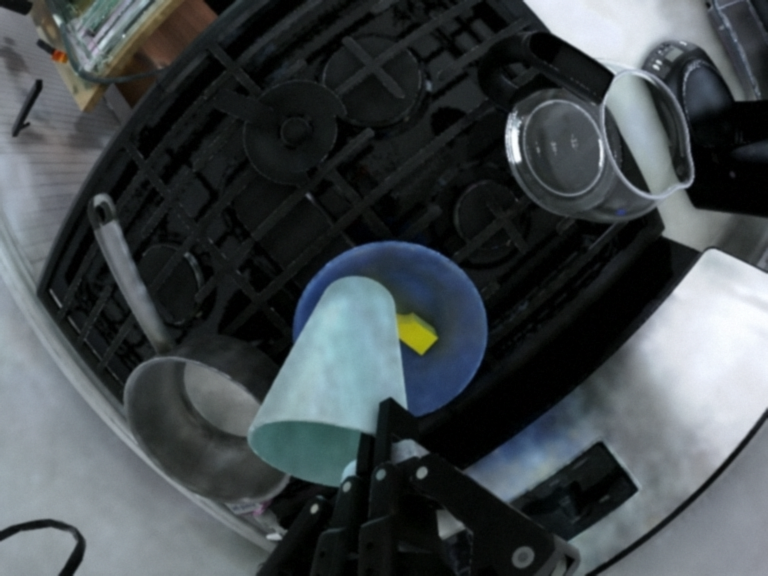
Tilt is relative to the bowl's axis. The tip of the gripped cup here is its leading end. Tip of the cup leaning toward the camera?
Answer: Yes
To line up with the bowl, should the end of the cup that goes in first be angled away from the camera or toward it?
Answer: away
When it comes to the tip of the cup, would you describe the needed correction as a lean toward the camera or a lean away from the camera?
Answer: Away
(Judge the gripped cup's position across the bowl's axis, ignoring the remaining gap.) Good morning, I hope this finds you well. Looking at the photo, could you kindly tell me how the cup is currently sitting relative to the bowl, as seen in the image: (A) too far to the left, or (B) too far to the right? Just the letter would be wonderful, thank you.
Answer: A
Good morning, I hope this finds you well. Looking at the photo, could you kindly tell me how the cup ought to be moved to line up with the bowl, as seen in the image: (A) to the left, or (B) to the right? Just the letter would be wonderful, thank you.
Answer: B
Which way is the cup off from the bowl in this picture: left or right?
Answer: left
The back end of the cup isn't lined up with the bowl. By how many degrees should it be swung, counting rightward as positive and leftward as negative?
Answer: +6°
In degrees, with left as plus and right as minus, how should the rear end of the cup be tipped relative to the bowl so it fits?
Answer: -6°
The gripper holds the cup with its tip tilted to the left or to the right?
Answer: The tip is tilted to the right.
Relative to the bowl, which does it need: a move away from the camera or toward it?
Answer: away
